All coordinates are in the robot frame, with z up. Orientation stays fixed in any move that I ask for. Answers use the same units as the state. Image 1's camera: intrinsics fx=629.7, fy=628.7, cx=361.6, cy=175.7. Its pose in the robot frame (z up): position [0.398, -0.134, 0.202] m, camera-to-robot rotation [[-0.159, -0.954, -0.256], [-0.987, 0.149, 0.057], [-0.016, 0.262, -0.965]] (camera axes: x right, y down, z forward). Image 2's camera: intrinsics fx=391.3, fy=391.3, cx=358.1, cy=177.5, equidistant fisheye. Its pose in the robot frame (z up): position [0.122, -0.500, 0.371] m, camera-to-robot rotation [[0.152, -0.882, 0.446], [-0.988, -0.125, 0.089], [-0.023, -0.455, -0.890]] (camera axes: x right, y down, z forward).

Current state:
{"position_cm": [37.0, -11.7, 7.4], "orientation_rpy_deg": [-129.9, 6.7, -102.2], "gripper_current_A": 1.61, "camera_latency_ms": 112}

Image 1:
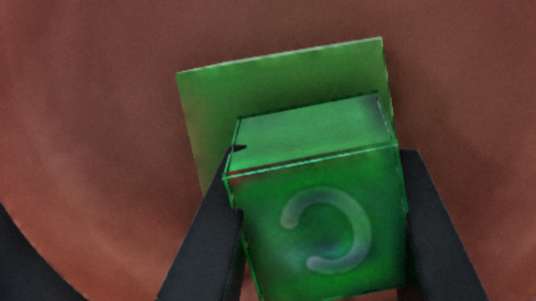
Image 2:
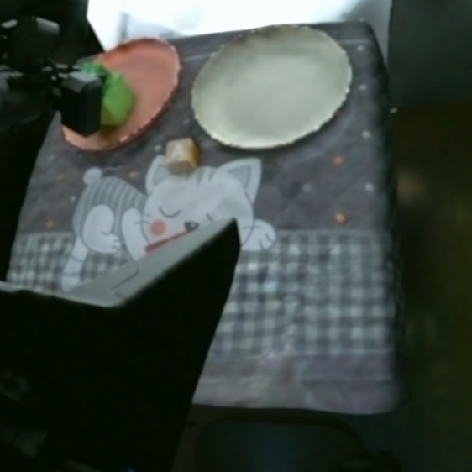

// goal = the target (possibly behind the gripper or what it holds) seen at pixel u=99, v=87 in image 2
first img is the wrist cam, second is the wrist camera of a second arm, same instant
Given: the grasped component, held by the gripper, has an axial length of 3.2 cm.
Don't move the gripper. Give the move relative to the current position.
[0.0, 0.0, 0.0]
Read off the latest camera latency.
112 ms
